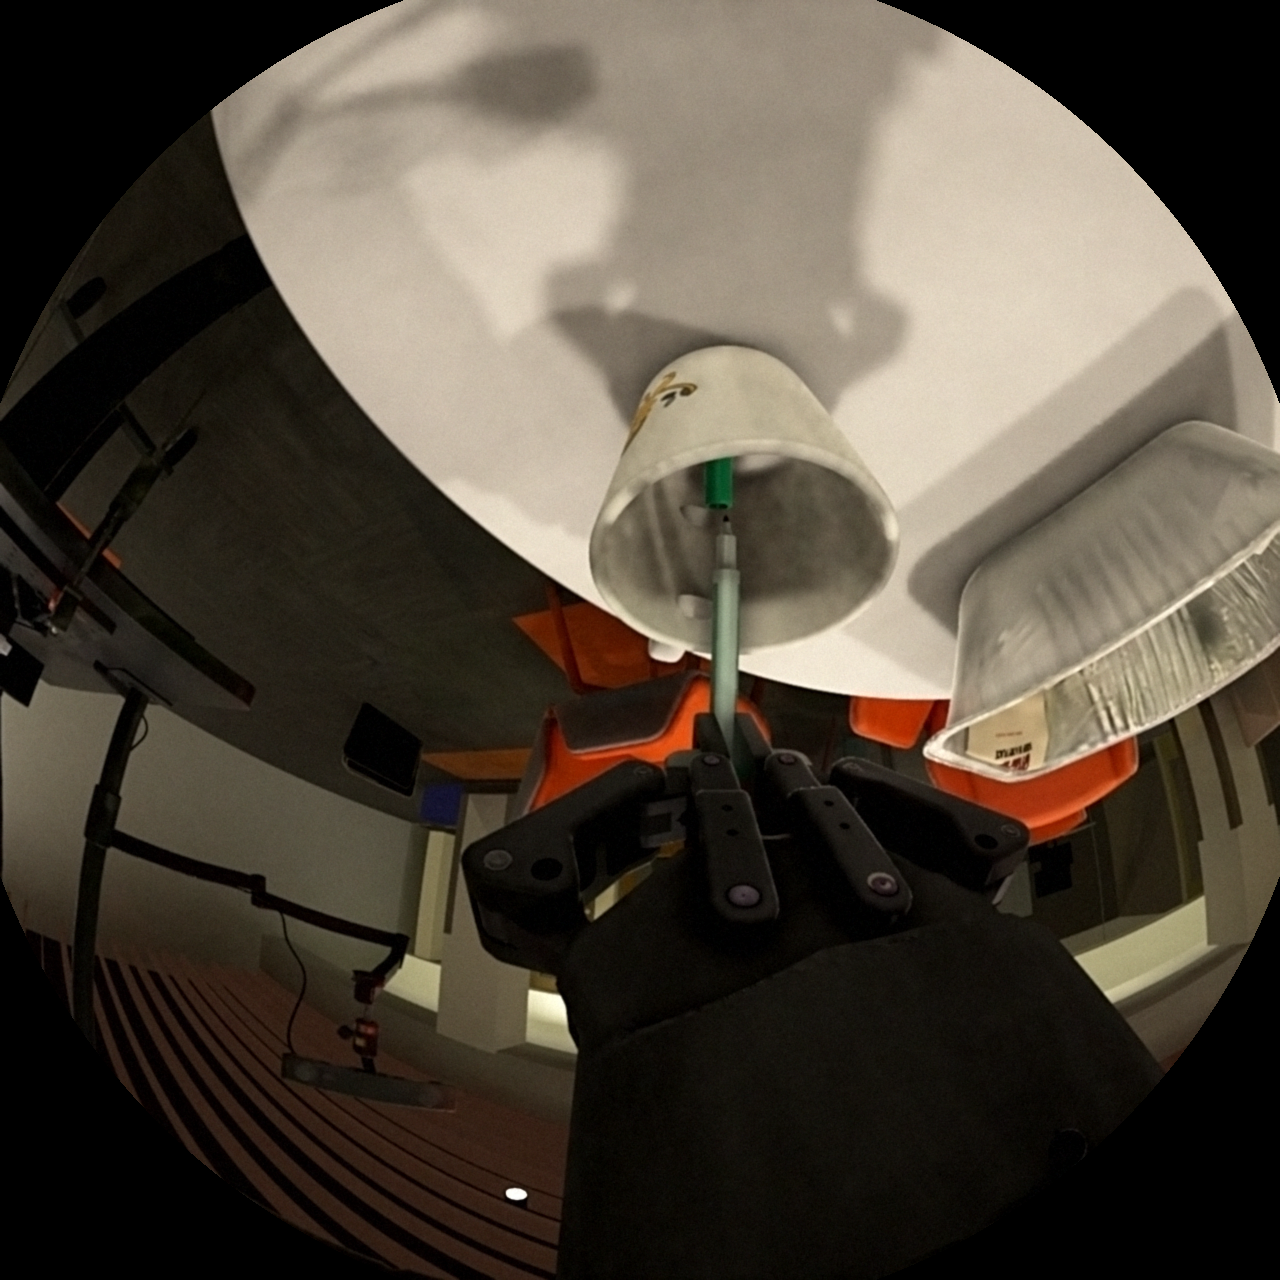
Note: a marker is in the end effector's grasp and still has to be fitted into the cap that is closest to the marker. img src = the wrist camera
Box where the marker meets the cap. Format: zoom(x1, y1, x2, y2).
zoom(660, 480, 770, 590)
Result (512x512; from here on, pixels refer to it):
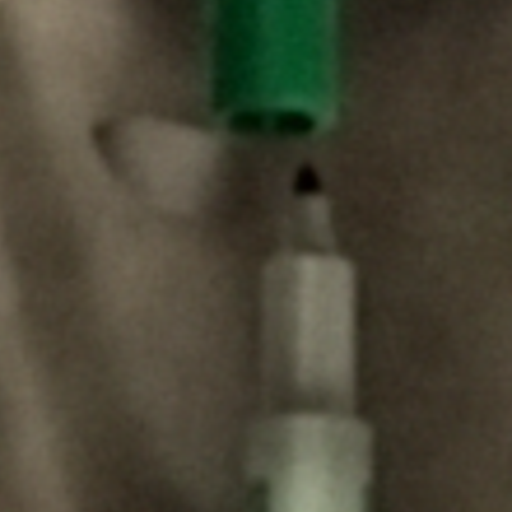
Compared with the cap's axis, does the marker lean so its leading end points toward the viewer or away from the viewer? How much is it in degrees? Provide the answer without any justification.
away, 1.3 degrees
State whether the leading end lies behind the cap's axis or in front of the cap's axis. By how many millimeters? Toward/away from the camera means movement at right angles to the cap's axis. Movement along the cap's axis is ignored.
behind, 2.6 mm
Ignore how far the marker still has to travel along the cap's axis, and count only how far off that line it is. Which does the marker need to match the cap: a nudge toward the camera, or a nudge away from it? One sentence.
It needs a nudge toward the camera.
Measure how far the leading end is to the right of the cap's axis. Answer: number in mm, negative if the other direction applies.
2.9
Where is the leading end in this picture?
x=307, y=164
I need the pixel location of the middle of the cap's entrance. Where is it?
x=271, y=121
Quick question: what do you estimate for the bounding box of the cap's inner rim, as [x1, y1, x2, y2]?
[226, 108, 316, 134]
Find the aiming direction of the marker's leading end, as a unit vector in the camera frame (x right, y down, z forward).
[0.03, -1.00, 0.02]
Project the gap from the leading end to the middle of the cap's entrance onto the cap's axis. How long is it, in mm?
2.8 mm
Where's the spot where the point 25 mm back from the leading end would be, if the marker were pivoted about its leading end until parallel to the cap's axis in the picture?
x=306, y=470
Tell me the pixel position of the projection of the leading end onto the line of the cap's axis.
x=271, y=155
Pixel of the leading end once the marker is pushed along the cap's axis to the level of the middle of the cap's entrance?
x=307, y=131
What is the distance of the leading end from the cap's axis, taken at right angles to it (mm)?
3.9 mm
